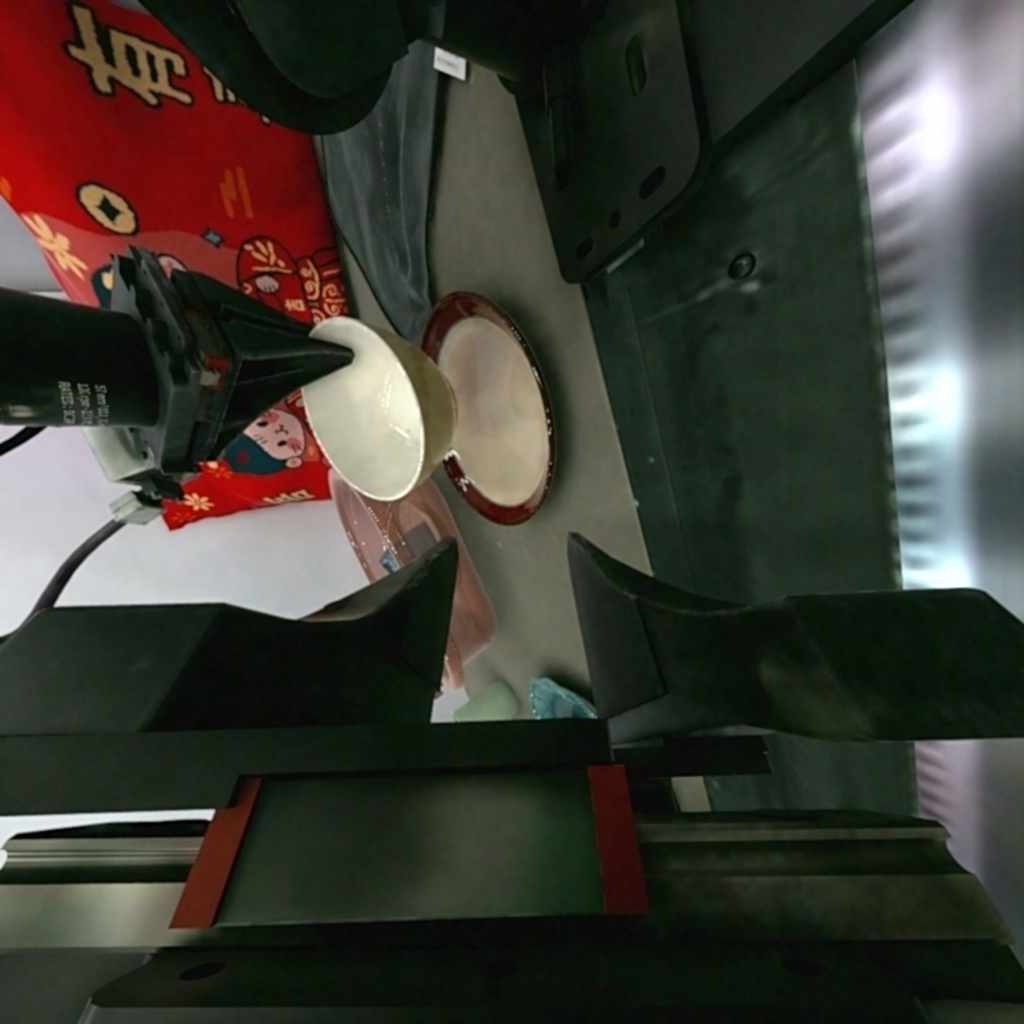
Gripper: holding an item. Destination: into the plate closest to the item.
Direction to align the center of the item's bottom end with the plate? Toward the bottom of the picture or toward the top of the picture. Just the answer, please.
down

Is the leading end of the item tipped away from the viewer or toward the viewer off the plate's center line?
away

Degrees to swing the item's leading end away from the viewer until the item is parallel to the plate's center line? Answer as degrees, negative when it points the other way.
-22
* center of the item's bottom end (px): [424, 406]
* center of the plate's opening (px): [472, 425]
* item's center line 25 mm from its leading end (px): [402, 410]
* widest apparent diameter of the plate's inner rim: 232 px
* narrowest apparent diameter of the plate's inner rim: 115 px
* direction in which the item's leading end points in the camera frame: [0.48, -0.40, 0.78]
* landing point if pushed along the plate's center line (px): [463, 397]
